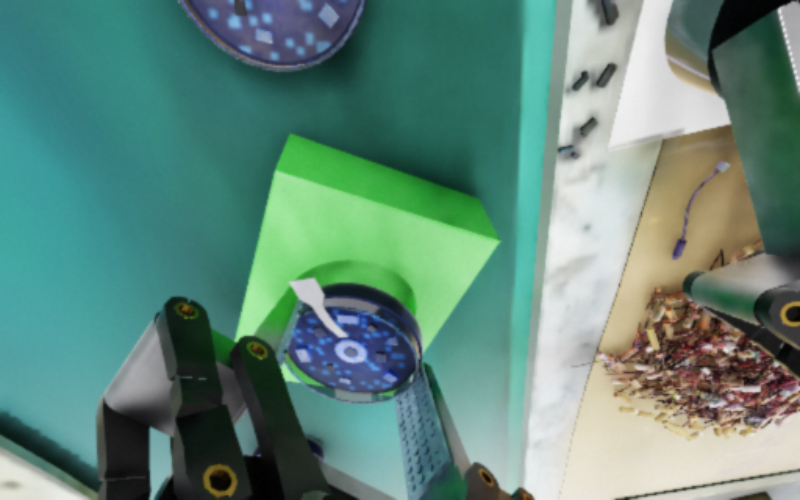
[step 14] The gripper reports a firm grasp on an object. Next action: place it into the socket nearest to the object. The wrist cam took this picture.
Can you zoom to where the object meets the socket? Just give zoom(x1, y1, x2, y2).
zoom(230, 180, 520, 470)
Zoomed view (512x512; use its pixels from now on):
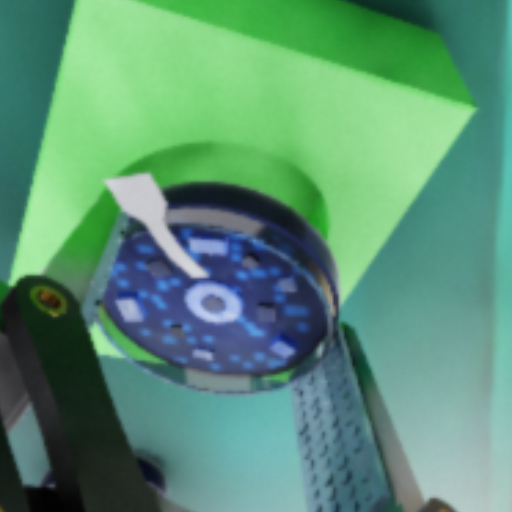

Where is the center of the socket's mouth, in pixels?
(213, 232)

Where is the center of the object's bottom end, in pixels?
(226, 261)

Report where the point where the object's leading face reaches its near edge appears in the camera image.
(229, 178)

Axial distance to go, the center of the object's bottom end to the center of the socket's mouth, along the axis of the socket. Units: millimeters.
7.9 mm

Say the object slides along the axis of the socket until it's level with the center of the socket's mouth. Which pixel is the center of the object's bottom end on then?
(226, 241)

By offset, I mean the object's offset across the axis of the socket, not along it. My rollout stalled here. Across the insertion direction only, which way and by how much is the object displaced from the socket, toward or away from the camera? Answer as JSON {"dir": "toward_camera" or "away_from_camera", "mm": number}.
{"dir": "away_from_camera", "mm": 3.5}

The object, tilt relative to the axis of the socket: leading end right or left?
Right

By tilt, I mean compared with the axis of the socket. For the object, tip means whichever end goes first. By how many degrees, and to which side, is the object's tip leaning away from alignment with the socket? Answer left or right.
12 degrees, right

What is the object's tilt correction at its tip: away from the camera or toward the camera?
The tip needs 3° toward the camera.

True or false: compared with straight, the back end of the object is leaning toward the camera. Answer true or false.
true
